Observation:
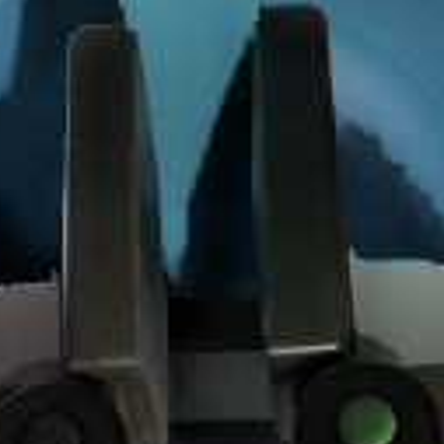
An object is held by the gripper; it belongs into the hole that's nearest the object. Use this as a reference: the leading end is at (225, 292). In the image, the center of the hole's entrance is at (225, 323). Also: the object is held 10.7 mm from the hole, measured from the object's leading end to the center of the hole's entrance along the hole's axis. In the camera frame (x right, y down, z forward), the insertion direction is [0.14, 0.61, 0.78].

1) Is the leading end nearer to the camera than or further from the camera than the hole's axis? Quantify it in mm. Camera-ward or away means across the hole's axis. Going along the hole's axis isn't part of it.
3.2 mm nearer
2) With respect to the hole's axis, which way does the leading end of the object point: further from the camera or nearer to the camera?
Further
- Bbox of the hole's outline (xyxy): [151, 292, 300, 354]
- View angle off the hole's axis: 36 degrees
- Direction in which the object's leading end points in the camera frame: [0.13, 0.55, 0.82]
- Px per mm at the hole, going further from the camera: 6.4
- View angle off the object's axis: 33 degrees
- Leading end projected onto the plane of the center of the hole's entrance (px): (232, 342)
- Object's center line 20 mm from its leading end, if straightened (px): (211, 184)
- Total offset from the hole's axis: 3.2 mm
